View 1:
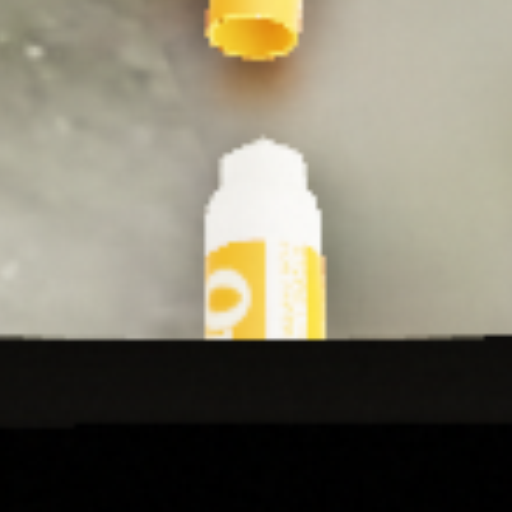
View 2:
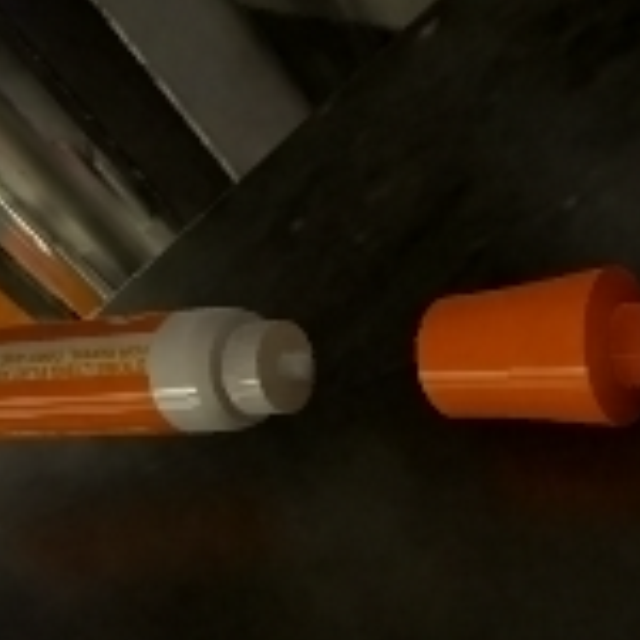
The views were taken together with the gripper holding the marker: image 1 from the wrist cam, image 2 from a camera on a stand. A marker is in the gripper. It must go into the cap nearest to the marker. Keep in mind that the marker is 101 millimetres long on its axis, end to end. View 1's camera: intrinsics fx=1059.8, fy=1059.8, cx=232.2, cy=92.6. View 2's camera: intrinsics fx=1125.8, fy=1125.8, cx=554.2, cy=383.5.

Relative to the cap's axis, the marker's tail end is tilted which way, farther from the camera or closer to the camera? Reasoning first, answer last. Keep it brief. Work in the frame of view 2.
Leading end at [312, 365]
50 mm back along its center line: [33, 381]
If it were straight, that would be at [62, 382]
The difference has a component of 29.9 px closer to the camera
At about 5.88 px/mm, that's 29.9 / 5.88 = 5.1 mm
Its tail end leans asin(5.1 / 50) = 6° that way, so its leading end points farther from the camera
Final answer: closer
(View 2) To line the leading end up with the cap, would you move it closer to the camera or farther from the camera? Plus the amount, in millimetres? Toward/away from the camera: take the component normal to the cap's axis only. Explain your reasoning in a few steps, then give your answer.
View 2: leading end at [312, 365], cap at [452, 357]
View 1: leading end at [262, 139], cap at [252, 36]
Let g be the gap along the axis, d the offset away from view 2's camera, and s the offset downward in view 2
s ≈ -0.2 mm
In view 2 it looks 18.3 mm out along the axis: 0.82 g - 0.57 d = 18.3
In view 1 it looks 15.7 mm out along the axis: 0.88 g + 0.37 d + 0.31 s = 15.7
Solving: g = 19.6 mm, d = -3.9 mm
Final answer: farther, 3.9 mm
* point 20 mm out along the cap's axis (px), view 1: [246, 149]
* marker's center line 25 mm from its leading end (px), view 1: [265, 295]
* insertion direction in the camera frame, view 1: [0.06, -0.90, 0.43]
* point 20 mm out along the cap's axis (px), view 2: [329, 365]
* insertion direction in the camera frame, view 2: [0.87, -0.04, -0.50]
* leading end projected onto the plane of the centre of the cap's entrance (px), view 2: [434, 356]
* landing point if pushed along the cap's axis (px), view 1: [267, 28]
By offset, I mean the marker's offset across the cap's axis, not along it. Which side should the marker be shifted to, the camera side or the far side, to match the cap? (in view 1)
The far side, 3.0 mm.
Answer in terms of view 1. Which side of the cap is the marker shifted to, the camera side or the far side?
The camera side, 3.0 mm.
